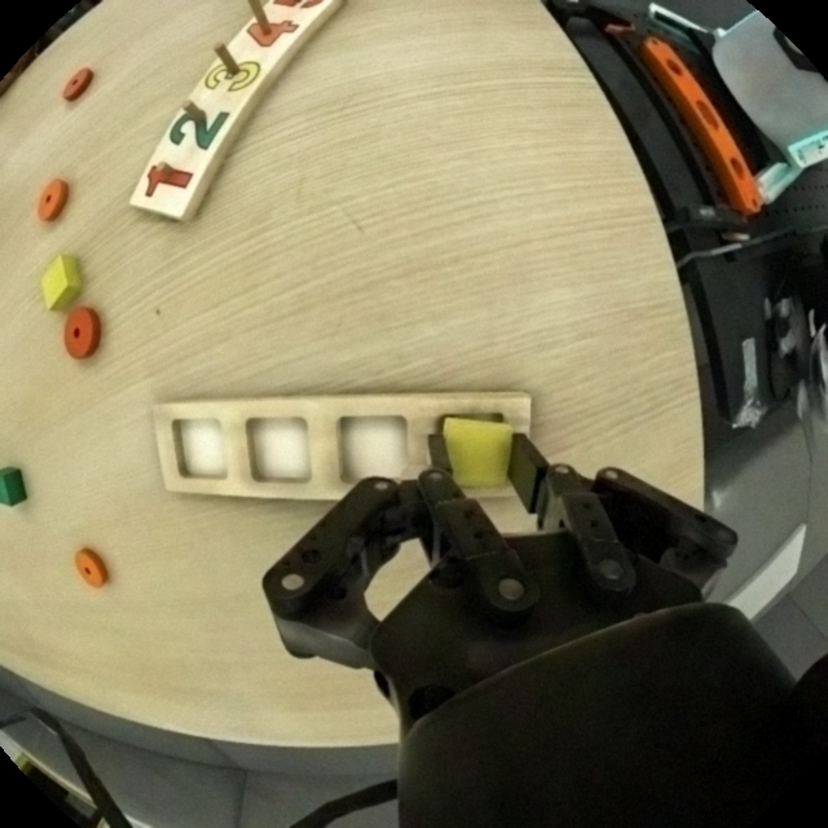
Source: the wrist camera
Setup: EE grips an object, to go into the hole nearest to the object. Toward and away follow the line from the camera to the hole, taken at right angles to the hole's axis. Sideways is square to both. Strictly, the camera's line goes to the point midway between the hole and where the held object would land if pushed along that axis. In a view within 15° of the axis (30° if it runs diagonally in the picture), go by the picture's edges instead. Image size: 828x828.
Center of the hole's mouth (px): (473, 448)
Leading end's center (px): (472, 449)
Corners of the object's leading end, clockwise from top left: (445, 416), (509, 423), (498, 480), (436, 475)
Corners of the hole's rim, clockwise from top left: (437, 414), (508, 412), (505, 480), (437, 483)
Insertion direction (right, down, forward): [0.00, -0.17, 0.98]
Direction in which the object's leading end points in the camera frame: [-0.05, -0.22, 0.97]
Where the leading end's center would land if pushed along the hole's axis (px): (470, 445)
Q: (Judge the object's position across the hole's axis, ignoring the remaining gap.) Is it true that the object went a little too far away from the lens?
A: No
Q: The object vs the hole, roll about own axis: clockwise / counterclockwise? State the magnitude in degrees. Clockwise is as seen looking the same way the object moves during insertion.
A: Clockwise, 8 deg
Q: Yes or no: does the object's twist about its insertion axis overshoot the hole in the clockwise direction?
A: Yes
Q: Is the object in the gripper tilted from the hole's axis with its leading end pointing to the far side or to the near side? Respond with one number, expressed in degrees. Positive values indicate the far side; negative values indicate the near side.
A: -4
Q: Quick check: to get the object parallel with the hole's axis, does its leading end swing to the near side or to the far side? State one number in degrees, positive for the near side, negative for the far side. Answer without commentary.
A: -4
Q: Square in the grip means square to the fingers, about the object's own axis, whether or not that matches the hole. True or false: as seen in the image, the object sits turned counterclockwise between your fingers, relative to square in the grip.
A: False
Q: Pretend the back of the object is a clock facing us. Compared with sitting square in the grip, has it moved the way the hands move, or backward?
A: It has moved the way the hands move, 7°.
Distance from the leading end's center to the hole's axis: 2.4 mm
